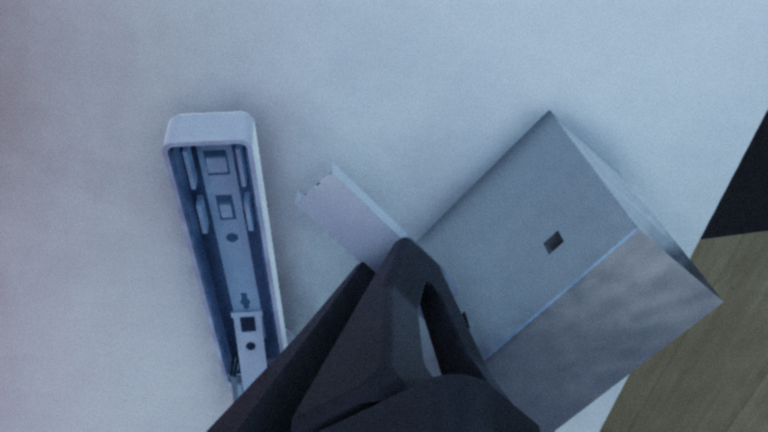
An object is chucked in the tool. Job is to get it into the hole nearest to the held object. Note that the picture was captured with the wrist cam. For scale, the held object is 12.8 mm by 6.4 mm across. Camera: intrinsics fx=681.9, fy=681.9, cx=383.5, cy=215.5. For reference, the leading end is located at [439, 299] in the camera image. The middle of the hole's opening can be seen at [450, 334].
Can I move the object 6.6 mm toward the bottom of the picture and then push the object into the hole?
No. Tilt the object's rear end 8 deg toward the bottom of the picture and 3 deg away from the viewer, pivoting on its leading end. Then make that move, and slide it straight in.
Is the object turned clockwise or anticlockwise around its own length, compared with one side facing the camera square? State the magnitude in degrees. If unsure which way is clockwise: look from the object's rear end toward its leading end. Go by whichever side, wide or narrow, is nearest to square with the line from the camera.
20 deg clockwise
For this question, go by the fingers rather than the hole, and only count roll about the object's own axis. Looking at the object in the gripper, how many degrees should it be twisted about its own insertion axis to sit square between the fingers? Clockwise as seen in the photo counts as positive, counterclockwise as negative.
12°
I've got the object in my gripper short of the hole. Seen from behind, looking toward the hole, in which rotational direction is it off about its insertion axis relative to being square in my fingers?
Counter-clockwise
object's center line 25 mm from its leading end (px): [381, 245]
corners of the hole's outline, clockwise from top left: [432, 340], [464, 311], [469, 328], [436, 358]
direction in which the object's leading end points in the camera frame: [0.65, 0.63, 0.42]
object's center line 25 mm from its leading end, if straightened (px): [372, 255]
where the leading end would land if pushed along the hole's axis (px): [463, 315]
